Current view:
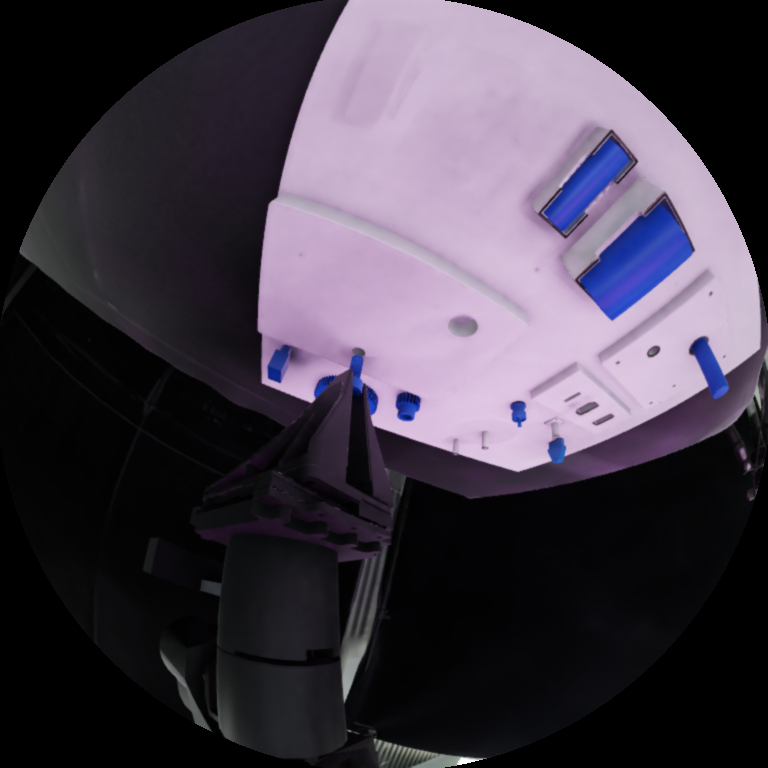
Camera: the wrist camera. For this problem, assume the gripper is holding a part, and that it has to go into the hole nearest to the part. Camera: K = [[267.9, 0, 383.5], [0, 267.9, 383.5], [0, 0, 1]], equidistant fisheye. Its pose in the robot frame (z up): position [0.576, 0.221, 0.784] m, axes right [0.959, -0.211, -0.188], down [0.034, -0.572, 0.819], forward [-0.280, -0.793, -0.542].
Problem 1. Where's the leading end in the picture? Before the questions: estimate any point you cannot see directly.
(357, 359)
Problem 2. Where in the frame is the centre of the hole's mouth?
(358, 352)
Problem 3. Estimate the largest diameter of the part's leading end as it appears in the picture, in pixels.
12 px
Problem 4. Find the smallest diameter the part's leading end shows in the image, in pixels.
8 px
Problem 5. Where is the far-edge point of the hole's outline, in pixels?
(357, 356)
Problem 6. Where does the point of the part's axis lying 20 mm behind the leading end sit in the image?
(353, 381)
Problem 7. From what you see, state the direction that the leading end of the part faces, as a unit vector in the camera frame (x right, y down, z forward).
[0.08, -0.79, 0.61]
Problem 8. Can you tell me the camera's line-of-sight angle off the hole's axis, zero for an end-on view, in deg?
52.1°
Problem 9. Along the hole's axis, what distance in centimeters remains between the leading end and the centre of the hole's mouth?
0.3 cm
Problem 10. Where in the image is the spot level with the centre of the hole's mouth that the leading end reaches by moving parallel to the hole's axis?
(358, 355)
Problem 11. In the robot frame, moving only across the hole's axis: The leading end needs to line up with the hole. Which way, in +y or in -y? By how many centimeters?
+y, 0.3 cm
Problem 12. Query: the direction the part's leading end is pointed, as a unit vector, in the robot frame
[-0.13, -0.05, -0.99]
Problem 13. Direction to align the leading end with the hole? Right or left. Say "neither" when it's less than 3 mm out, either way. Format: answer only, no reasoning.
neither
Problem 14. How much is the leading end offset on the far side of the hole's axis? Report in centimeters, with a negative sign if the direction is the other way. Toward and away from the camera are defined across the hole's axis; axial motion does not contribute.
0.3
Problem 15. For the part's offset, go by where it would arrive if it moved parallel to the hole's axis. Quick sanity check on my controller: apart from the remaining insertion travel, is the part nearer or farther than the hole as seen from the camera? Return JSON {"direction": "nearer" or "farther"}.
{"direction": "farther"}
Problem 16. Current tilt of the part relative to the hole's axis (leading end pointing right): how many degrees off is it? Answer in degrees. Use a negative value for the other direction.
-5.1
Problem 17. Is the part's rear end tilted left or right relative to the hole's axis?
right
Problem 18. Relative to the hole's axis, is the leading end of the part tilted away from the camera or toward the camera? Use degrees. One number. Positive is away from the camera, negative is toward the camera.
5.8
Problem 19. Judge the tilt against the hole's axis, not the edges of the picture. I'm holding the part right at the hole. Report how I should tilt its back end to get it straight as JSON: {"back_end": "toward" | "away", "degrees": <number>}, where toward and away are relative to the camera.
{"back_end": "away", "degrees": 5.8}
